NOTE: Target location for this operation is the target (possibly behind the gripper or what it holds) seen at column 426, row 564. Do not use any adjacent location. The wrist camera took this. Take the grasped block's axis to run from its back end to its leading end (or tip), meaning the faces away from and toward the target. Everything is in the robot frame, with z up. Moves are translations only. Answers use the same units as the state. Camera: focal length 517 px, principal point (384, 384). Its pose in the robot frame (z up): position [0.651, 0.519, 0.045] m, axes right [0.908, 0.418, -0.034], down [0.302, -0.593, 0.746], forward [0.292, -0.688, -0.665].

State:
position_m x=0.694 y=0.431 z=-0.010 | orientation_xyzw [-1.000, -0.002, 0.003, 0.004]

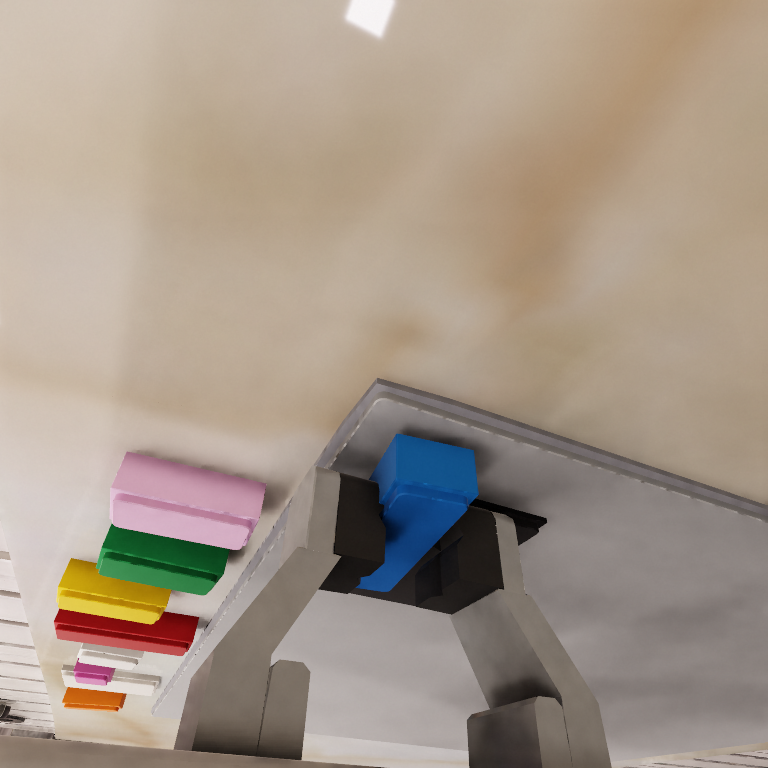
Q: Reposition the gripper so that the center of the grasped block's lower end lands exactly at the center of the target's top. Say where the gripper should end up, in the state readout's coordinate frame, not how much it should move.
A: x=0.717 y=0.403 z=-0.010
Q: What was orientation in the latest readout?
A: [-1.000, -0.002, 0.003, 0.004]
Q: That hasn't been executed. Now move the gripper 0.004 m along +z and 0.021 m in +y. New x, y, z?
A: x=0.694 y=0.452 z=-0.006
